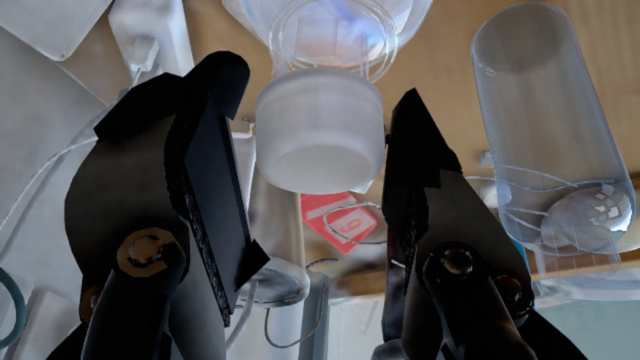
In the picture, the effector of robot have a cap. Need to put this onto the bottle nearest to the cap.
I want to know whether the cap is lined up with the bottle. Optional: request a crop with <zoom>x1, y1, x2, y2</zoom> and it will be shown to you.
<zoom>260, 40, 460, 240</zoom>
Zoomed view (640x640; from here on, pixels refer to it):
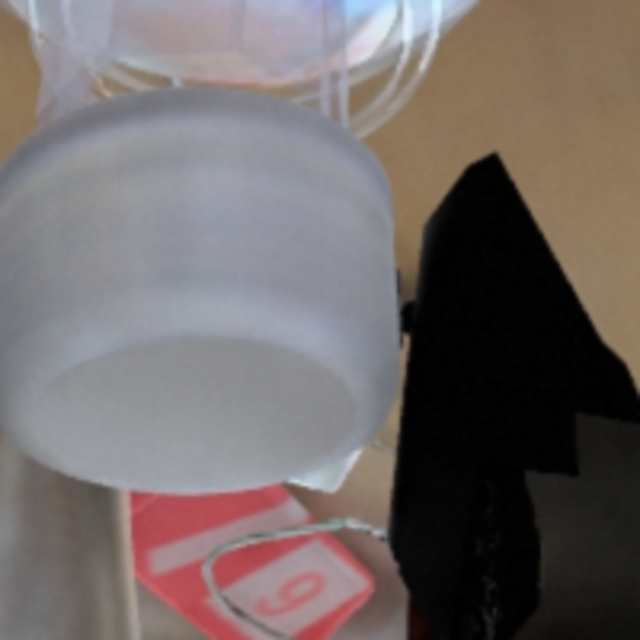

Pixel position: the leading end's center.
(189, 209)

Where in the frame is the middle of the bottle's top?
(192, 155)

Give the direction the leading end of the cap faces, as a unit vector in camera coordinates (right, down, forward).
[-0.02, -0.90, 0.44]

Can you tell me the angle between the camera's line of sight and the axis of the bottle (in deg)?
45

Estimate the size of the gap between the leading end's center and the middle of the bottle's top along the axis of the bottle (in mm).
6

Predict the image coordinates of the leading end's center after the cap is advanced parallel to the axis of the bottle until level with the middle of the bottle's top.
(193, 154)

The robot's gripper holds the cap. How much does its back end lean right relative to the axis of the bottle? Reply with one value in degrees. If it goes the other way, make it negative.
+5

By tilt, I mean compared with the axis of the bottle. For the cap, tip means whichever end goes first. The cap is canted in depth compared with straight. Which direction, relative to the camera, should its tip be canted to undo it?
Away from the camera
